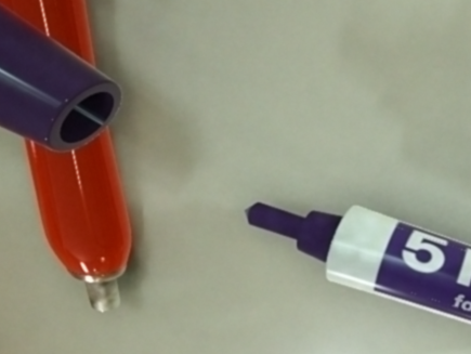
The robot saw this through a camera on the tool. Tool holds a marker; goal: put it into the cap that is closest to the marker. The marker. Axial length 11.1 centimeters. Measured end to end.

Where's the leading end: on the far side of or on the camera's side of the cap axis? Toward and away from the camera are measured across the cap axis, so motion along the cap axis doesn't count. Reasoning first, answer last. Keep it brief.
Leading end at [244, 210], cap at [88, 117]
Gap along the axis ≈ 27.0 mm
Pushed straight in, it lands at [75, 115]
Its miss has a component of 11.3 px towards the camera
Scale that way ≈ 3.13 px/mm
Offset = 11.3 / 3.13 = 3.6 mm
Final answer: camera's side

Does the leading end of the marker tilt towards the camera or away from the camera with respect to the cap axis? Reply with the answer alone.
away

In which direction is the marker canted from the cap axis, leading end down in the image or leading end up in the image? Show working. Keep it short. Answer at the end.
Leading end at [244, 210]
30 mm back along its center line: [393, 259]
If it were straight, that would be at [378, 285]
The difference has a component of 29.3 px up in the image
At about 4.46 px/mm, that's 29.3 / 4.46 = 6.6 mm
Its back end leans asin(6.6 / 30) = 13° that way, so its leading end points down in the image
Final answer: down
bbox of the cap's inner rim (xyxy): [59, 91, 113, 143]
